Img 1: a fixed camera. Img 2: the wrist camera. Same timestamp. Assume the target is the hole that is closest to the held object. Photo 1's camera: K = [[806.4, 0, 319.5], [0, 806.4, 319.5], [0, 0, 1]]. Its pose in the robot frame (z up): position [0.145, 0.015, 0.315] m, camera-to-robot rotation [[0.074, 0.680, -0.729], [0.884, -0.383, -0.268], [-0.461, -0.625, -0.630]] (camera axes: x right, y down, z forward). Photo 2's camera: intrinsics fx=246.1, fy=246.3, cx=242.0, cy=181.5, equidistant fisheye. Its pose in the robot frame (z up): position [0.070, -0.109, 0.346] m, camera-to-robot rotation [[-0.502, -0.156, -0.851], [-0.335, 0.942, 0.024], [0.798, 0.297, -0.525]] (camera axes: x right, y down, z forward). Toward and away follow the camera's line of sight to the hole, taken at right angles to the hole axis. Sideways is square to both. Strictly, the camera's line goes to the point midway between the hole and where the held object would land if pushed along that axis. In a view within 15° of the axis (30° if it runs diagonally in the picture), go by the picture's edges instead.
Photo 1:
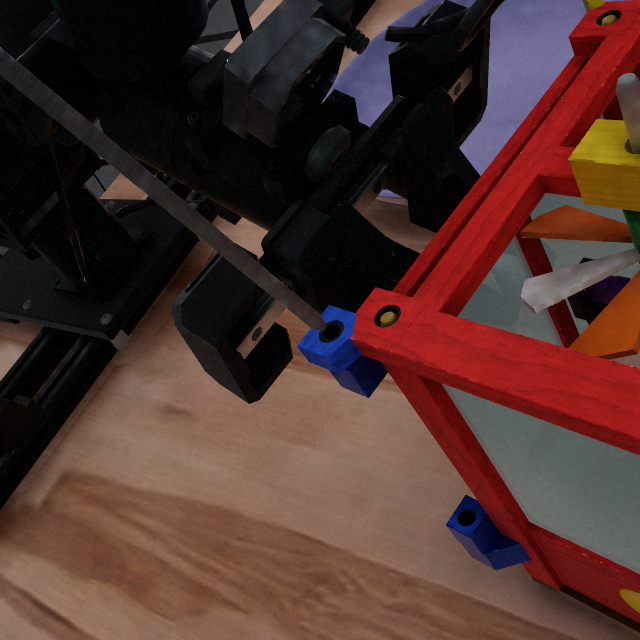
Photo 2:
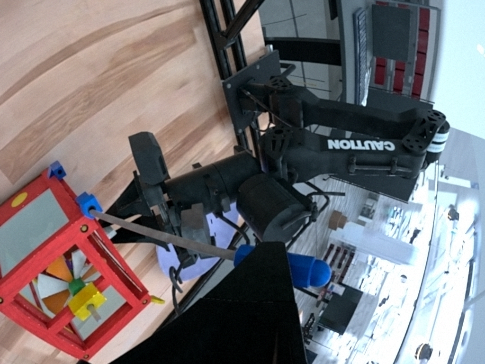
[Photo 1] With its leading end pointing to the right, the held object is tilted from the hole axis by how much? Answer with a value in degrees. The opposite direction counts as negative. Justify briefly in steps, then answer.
Leading end at (324, 328)
50 mm back along its center line: (188, 216)
If it were straight, that would be at (226, 197)
The difference has a component of 42.9 px to the left
At about 4.18 px/mm, that's 42.9 / 4.18 = 10.3 mm
Its tail end leans asin(10.3 / 50) = 12° that way, so its leading end points to the right
=> 12
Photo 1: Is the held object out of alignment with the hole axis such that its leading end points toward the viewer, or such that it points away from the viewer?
toward
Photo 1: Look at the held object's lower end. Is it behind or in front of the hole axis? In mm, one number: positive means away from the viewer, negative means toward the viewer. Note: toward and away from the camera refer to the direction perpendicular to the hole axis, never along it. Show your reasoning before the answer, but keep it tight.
Photo 1: leading end at (324, 328), hole at (331, 331)
Photo 2: leading end at (90, 211), hole at (91, 209)
Let g be the gap along the axis, d the offset away from photo 1's camera, and s the offset to the right in photo 1
s ≈ -1.1 mm
In photo 1 it looks 1.8 mm out along the axis: 0.76 g + 0.65 d = 1.8
In photo 2 it looks 1.8 mm across the axis (down is positive): -0.84 d + 0.55 s = 1.8
Solving: g = 4.8 mm, d = -2.9 mm
=> -2.9
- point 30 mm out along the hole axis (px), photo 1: (278, 259)
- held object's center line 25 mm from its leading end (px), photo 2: (105, 217)
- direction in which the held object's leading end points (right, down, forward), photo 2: [-0.88, -0.07, 0.47]
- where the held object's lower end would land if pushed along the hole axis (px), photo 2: (88, 209)
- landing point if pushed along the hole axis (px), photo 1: (332, 339)
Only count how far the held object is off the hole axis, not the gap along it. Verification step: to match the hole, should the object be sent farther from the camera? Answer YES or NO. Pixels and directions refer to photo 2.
YES
